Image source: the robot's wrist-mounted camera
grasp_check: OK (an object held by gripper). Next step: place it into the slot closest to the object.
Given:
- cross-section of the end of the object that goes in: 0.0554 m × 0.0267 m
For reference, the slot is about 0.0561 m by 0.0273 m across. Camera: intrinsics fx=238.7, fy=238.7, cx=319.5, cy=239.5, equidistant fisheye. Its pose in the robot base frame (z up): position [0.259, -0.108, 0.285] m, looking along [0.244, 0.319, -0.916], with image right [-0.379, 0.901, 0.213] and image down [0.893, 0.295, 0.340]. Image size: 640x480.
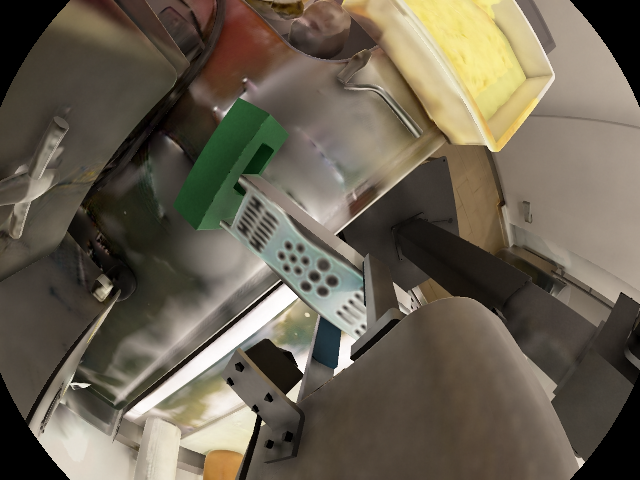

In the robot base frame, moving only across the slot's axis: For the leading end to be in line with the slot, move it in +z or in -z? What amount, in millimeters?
-z, 10.1 mm
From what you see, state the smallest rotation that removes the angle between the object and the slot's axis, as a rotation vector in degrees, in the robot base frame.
[-1, 0, 1]
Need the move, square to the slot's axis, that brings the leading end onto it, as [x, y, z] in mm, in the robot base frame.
[-26.3, 12.4, -10.1]
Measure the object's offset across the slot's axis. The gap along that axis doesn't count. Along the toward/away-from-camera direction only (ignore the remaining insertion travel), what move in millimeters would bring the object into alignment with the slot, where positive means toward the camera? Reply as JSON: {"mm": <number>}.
{"mm": -6.5}
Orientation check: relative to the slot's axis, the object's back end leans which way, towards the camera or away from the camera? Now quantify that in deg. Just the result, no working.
0°
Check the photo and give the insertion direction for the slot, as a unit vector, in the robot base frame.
[-0.22, -0.85, -0.48]
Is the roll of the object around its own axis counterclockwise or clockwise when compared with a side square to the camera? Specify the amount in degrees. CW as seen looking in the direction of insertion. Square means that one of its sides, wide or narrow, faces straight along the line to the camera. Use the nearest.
Counterclockwise, 30°
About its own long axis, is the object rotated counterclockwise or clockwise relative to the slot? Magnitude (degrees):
Counterclockwise, 15°
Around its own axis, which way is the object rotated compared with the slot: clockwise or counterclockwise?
Counterclockwise
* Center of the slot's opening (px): (252,170)
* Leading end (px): (237,199)
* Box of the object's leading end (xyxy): [217, 173, 258, 226]
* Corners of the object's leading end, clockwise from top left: (240,174), (258,173), (235,220), (217,226)
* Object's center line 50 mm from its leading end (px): (276,233)
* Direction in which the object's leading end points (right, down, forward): [-0.77, -0.62, 0.13]
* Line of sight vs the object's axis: 61°
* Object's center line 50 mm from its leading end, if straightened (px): (277,232)
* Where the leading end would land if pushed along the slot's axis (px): (230,193)
